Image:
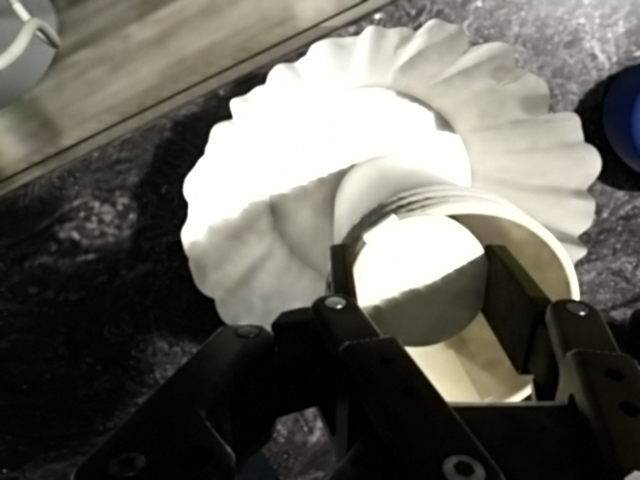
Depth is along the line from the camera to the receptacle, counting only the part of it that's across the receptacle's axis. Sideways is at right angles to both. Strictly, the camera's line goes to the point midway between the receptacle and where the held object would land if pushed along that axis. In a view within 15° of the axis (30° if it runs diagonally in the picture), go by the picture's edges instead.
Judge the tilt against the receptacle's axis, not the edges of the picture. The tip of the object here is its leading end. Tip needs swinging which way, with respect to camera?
Toward the camera.
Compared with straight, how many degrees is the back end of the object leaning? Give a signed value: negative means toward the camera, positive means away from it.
-3.2°
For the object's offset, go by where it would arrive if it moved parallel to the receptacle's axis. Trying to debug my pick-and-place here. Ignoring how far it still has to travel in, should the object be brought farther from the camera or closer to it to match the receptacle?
Farther
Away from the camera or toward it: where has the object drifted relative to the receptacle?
Toward it
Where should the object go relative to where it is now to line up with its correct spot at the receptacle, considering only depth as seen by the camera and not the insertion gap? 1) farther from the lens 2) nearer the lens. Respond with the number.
1
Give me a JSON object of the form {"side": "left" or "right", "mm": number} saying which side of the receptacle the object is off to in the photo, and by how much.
{"side": "left", "mm": 4.3}
